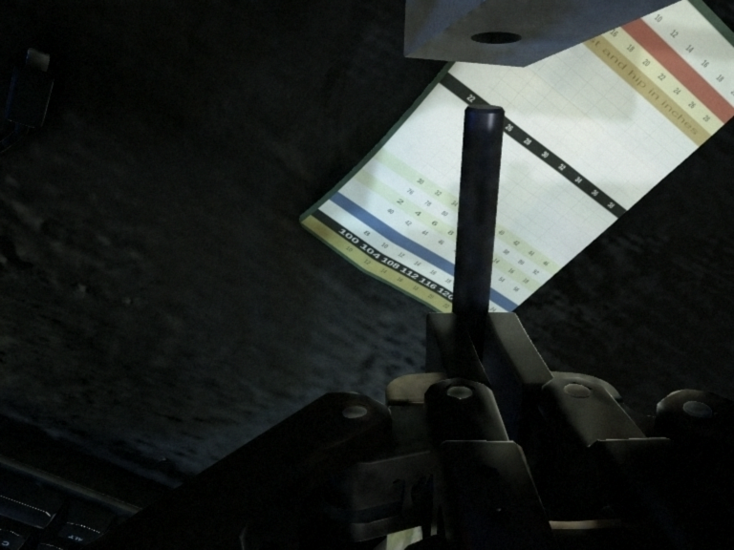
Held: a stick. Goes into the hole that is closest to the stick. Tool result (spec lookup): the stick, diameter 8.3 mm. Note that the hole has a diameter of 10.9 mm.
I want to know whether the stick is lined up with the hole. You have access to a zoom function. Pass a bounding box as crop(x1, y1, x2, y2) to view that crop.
crop(340, 0, 630, 290)
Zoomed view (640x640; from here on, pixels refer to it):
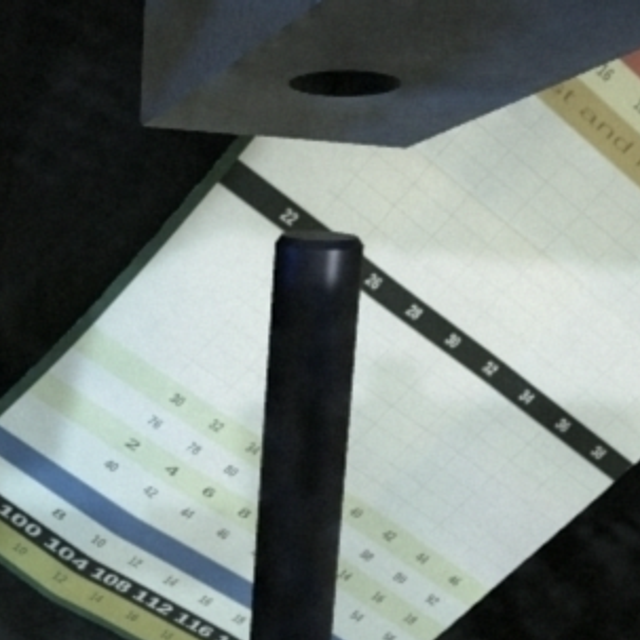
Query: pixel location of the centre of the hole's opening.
(344, 84)
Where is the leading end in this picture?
(320, 235)
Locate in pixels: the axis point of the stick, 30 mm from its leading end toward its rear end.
(297, 542)
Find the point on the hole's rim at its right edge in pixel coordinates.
(402, 84)
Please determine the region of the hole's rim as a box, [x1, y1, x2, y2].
[288, 70, 401, 96]
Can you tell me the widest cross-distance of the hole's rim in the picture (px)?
114 px
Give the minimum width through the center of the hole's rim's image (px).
26 px
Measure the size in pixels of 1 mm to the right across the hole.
10.4
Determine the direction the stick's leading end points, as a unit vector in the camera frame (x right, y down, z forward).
[0.02, -0.94, -0.34]
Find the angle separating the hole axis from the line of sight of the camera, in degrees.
77.0°
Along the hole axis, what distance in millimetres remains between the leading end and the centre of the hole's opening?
16 mm
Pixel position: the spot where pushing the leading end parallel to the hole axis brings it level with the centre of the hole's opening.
(328, 62)
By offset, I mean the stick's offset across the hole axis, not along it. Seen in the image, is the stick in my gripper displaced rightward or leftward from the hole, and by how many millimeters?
Leftward, 2 mm
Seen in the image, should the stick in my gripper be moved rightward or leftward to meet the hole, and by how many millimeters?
Rightward, 2 mm
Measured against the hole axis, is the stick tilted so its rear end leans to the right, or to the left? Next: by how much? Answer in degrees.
Left, 1.4°
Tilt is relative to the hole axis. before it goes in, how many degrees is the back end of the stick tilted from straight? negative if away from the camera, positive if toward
-15.2°
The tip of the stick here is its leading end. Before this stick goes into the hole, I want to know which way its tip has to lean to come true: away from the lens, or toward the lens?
Away from the lens
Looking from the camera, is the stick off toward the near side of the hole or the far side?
Near side
